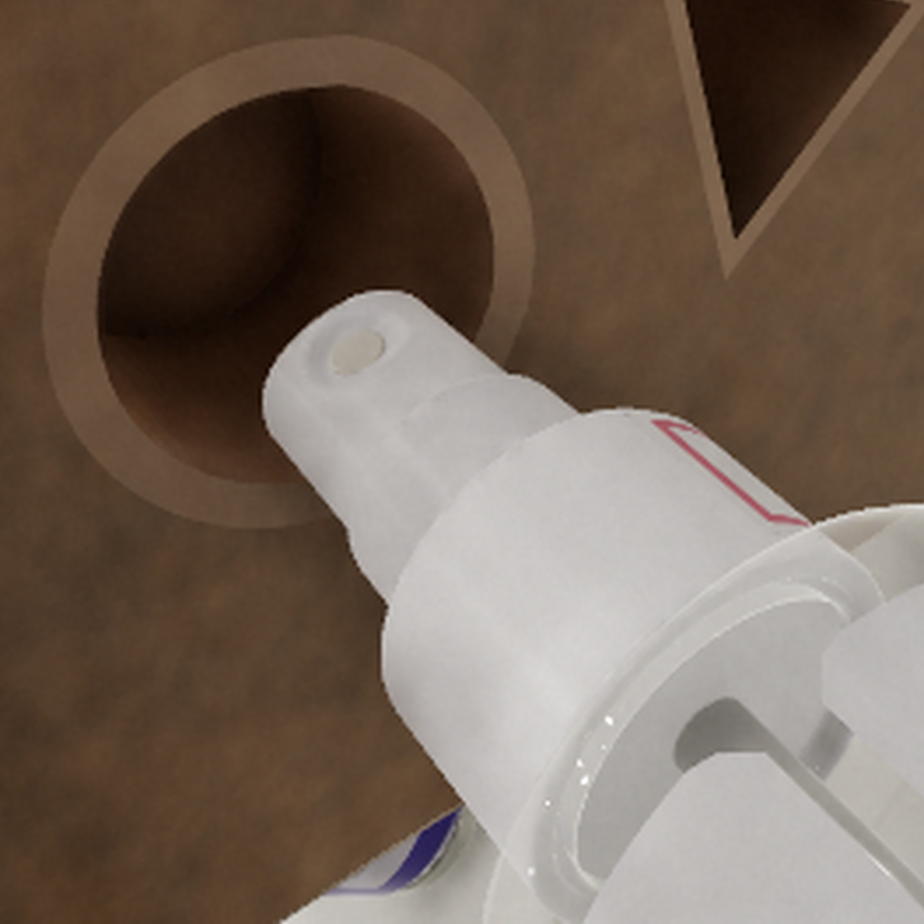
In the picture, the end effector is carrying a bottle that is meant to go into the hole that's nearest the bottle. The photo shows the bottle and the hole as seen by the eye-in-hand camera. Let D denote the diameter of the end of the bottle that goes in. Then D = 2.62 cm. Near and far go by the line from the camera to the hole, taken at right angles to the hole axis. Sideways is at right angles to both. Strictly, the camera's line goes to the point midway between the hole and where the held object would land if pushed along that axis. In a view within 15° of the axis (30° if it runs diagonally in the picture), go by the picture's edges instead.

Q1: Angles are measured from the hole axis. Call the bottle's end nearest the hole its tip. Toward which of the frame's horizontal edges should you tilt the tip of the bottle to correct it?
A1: Toward the bottom edge
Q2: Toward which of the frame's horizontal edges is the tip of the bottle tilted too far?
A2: Toward the top edge
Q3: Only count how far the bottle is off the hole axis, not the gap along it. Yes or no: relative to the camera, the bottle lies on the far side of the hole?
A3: Yes
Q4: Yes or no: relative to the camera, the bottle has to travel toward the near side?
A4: Yes
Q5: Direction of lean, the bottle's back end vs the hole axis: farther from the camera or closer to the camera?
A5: farther
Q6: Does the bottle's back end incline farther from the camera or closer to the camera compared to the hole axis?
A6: farther
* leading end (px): (348, 369)
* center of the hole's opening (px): (309, 290)
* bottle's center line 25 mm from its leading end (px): (534, 557)
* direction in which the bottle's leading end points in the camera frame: [-0.61, -0.46, 0.64]
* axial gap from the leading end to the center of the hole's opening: 4.3 mm
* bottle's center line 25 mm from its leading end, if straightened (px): (510, 504)
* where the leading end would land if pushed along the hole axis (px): (325, 350)
